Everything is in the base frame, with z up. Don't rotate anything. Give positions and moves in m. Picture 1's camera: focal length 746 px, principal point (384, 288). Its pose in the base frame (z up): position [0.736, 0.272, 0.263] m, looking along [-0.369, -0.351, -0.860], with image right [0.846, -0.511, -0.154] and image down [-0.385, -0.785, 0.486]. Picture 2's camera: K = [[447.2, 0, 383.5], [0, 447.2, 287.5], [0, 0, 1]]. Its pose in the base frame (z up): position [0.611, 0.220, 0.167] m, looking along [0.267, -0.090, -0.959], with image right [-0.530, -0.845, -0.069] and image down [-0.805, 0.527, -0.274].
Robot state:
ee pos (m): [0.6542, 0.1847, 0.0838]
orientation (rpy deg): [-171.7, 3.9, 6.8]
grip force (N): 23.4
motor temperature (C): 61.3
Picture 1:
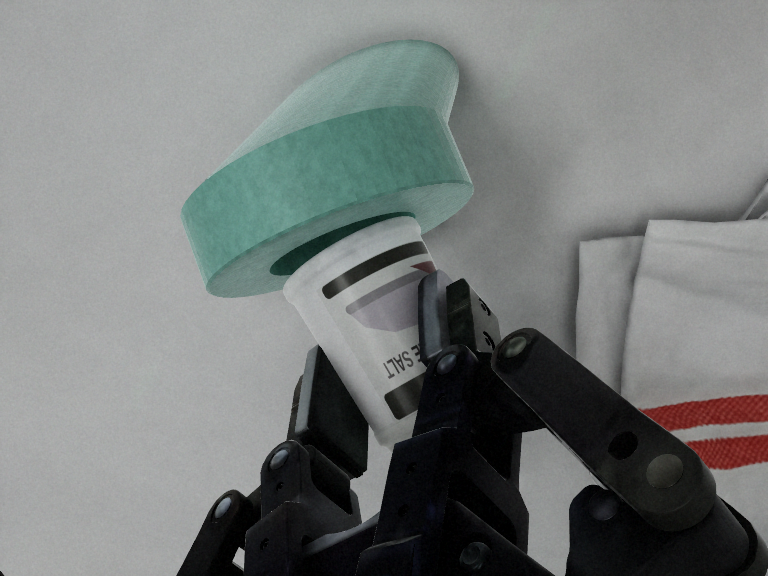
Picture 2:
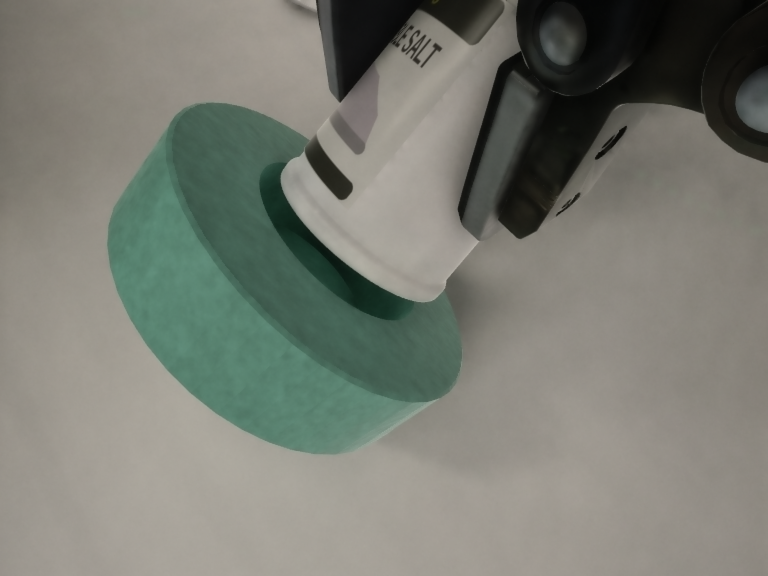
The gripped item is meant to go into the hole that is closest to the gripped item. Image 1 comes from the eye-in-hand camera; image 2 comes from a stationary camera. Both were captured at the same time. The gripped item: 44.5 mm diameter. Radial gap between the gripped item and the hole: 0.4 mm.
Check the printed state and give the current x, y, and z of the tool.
[0.6542, 0.1847, 0.0838]

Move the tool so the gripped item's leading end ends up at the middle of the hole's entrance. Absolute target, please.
[0.6551, 0.1883, 0.0853]

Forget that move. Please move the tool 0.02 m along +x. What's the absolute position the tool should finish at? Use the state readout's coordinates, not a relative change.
[0.6742, 0.1847, 0.0838]
